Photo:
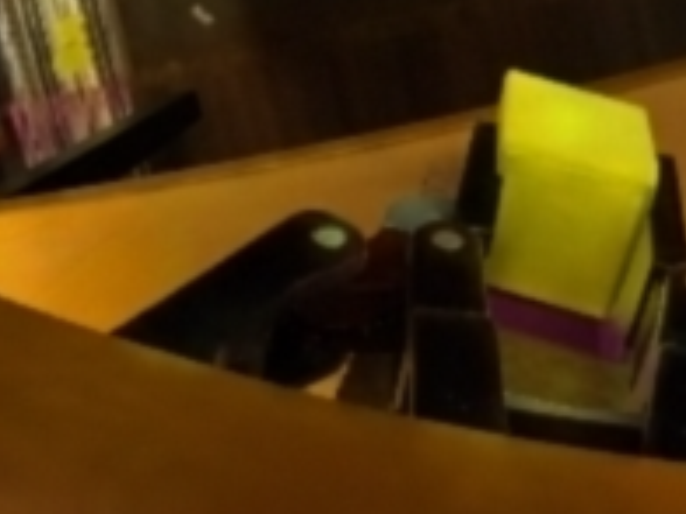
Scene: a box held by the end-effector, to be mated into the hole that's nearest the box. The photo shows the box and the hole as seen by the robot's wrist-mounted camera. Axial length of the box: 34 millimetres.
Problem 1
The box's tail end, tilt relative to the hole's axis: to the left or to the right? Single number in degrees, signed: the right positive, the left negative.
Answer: 0

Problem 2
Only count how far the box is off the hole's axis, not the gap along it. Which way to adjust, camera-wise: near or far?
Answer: Near.

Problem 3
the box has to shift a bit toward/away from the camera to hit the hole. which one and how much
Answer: toward, 3.6 mm

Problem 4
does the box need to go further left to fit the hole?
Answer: no

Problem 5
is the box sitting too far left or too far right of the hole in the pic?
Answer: too far left

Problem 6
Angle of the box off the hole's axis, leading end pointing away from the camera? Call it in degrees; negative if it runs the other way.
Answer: 0

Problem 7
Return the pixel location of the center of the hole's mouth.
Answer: [549, 291]

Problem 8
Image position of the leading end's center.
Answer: [540, 257]

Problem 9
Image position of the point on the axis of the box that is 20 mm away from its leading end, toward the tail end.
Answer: [561, 184]

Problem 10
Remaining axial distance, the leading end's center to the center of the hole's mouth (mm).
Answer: 5.3 mm

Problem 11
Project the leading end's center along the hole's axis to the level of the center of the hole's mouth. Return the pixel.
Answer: [535, 275]

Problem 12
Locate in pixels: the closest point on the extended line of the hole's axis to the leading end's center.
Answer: [554, 272]
